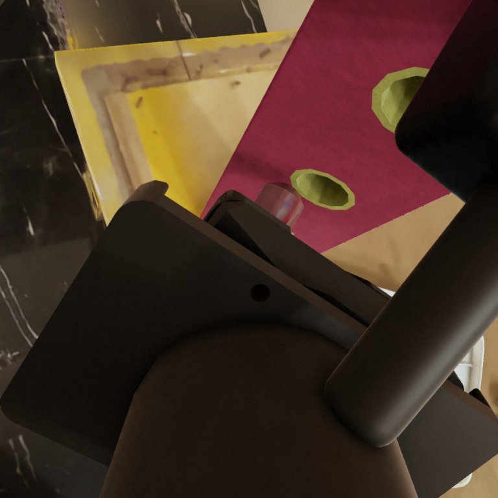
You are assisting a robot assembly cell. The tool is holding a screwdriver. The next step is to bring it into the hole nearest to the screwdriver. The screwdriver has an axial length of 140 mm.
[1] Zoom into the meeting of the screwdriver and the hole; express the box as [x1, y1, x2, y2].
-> [170, 100, 350, 280]
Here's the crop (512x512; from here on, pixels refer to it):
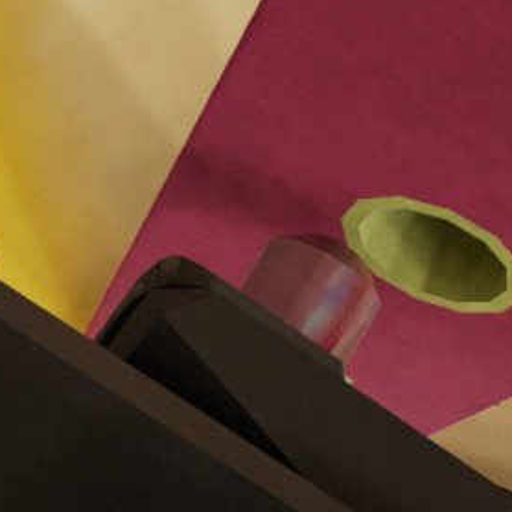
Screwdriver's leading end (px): (336, 253)
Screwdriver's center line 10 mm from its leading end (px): (304, 305)
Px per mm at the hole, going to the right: 6.2
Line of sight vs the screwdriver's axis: 72.4 degrees
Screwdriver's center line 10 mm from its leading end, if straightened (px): (310, 305)
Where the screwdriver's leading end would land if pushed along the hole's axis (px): (354, 215)
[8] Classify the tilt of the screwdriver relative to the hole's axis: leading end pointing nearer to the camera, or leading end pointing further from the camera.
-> Nearer
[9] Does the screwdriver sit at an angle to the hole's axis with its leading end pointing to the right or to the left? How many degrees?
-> Right, 4.8 degrees
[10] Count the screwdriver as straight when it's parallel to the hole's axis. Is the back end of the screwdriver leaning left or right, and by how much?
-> Left, 4.8°
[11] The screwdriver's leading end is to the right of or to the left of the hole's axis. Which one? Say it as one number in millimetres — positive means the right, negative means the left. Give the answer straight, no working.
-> -14.1
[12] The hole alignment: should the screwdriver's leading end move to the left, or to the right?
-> Right
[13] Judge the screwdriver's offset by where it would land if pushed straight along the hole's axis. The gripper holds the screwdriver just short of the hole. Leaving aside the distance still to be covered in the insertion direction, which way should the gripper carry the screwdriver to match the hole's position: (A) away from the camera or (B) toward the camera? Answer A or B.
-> A
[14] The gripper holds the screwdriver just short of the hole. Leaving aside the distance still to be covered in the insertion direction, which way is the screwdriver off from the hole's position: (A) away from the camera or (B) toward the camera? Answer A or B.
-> B
